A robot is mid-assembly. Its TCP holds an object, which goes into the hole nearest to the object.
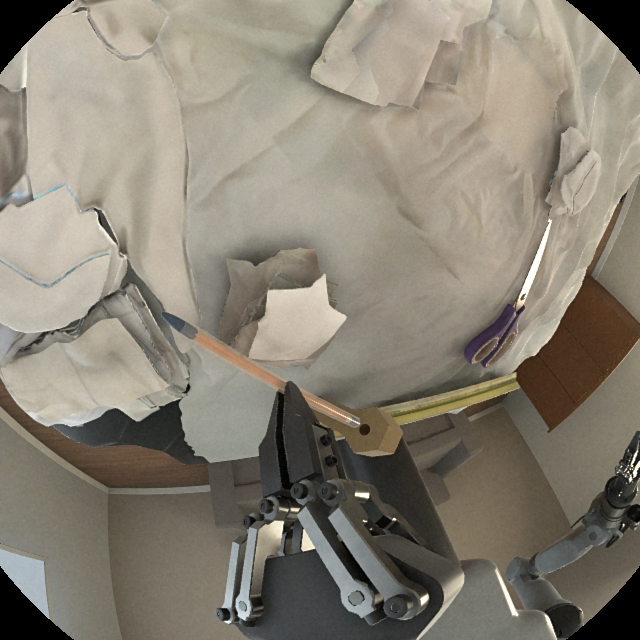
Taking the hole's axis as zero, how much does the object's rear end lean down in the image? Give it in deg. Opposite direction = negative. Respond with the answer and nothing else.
-2
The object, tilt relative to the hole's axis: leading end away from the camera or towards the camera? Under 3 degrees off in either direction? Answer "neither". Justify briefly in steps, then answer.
If it were straight, the object would be seen about 30° from end-on
It's seen about 39° from end-on
Its rear end leans 39 - 30 = 9° away from the camera, so its leading end points towards the camera
Answer: Towards
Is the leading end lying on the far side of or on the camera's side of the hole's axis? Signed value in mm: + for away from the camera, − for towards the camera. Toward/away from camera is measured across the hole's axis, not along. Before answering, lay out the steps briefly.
Leading end at [356, 422], hole at [364, 429]
Gap along the axis ≈ 33.1 mm
Pushed straight in, it lands at [375, 430]
Its miss has a component of 10.6 px towards the camera
Scale that way ≈ 1.09 px/mm
Offset = 10.6 / 1.09 = 9.7 mm
Answer: -9.7
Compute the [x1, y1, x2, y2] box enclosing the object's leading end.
[351, 417, 361, 428]
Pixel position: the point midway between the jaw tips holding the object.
[286, 382]
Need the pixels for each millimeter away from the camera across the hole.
1.1
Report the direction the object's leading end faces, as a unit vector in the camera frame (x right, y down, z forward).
[0.65, 0.52, 0.55]
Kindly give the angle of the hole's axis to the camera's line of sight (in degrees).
28
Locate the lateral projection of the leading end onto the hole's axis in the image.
[344, 421]
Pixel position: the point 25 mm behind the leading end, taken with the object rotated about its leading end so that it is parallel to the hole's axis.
[337, 415]
